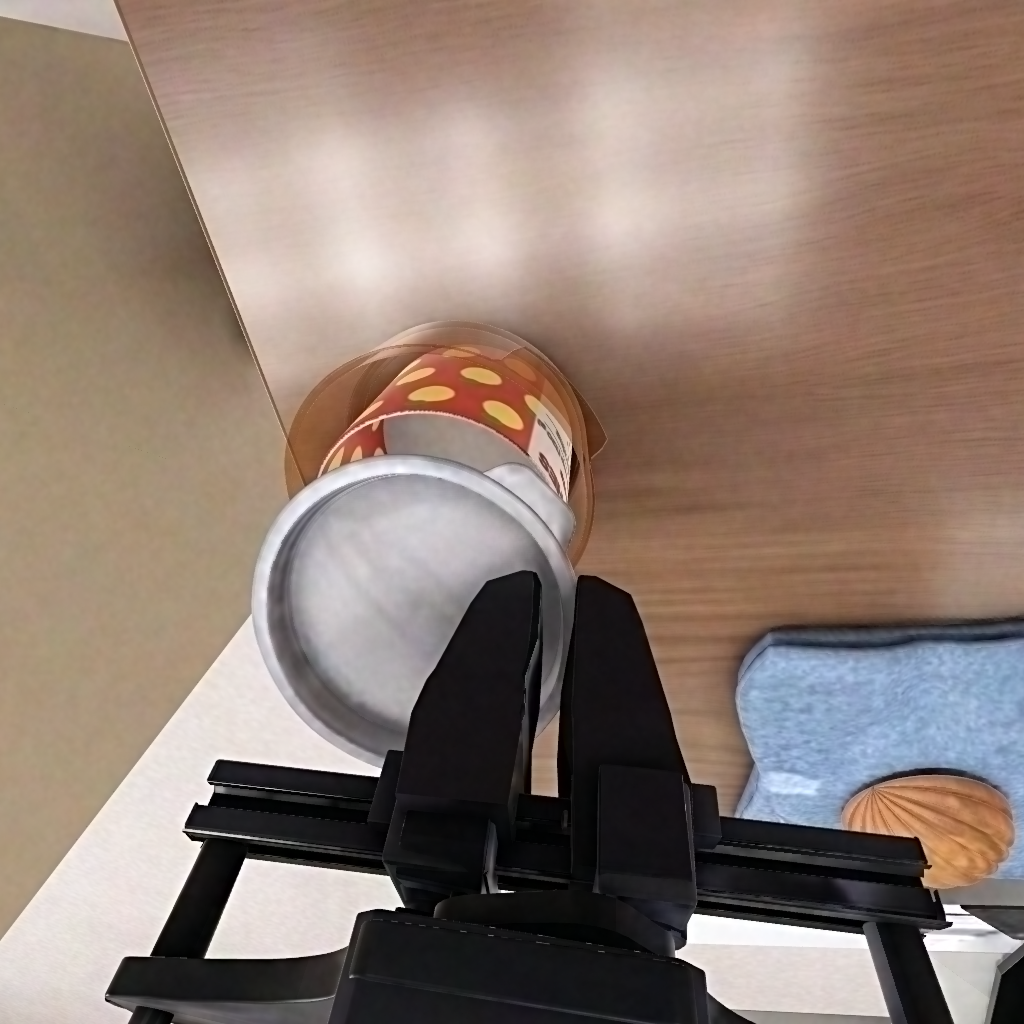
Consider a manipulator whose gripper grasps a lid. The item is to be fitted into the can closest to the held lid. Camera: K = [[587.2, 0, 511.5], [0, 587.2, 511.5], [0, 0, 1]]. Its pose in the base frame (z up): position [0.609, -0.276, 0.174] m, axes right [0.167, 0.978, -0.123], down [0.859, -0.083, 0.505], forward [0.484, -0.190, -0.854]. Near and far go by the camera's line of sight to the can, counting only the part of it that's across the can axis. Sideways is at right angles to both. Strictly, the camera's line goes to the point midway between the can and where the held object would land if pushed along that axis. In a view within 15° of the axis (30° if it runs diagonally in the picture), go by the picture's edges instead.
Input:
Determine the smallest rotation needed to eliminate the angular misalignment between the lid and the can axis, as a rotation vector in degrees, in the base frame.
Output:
[3, 18, 0]
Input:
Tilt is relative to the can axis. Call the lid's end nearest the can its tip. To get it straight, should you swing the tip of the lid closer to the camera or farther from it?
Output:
closer
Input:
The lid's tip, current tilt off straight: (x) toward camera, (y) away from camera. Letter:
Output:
y
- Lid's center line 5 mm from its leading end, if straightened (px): [418, 625]
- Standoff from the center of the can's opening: 24.3 mm
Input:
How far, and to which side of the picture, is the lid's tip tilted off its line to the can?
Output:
7° to the right
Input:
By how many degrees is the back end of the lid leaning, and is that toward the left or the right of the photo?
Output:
7°, toward the left.
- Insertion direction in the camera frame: [0.12, -0.51, 0.85]
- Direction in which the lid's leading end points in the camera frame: [0.12, -0.22, 0.97]
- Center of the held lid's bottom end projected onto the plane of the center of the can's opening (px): [449, 545]
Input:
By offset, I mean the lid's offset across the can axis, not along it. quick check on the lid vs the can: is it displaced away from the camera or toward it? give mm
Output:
away from the camera, 2.6 mm
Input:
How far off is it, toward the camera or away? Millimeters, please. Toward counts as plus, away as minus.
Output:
-2.6 mm
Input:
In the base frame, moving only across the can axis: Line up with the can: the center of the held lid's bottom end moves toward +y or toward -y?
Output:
-y
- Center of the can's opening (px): [435, 530]
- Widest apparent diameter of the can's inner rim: 250 px
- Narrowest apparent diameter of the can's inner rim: 203 px
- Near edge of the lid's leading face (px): [482, 484]
